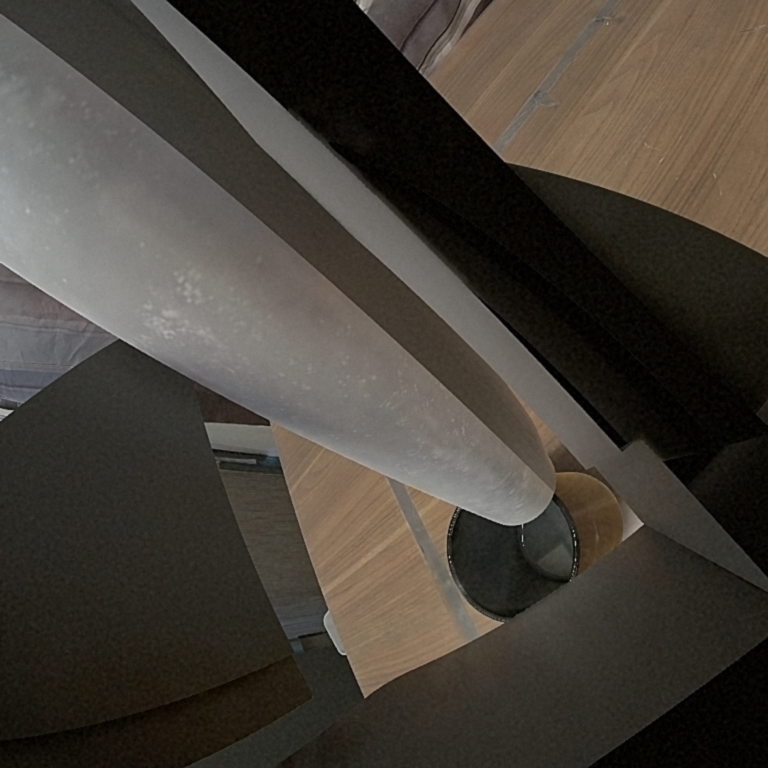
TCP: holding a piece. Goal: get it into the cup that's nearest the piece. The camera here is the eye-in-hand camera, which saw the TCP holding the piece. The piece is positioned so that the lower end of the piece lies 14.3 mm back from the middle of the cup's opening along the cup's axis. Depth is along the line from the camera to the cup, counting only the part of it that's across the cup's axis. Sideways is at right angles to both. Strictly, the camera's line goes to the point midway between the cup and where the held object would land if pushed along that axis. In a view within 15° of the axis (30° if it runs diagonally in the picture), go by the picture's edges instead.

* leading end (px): (515, 483)
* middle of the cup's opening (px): (505, 551)
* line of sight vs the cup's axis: 32.0 degrees
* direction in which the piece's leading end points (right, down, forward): [0.57, 0.43, 0.70]
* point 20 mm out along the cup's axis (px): (487, 557)
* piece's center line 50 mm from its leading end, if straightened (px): (459, 486)
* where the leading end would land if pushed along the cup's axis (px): (527, 482)

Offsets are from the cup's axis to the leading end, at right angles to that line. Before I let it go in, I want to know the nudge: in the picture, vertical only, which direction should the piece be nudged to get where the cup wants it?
Down

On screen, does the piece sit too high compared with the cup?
Yes

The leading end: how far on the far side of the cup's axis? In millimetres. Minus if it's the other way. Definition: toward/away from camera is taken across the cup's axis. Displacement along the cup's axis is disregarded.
-22

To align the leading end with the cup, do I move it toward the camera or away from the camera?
away

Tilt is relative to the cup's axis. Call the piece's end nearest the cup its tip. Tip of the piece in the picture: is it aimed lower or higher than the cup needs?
lower

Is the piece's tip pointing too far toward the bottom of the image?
Yes

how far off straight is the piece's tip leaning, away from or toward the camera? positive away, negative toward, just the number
+14.7°
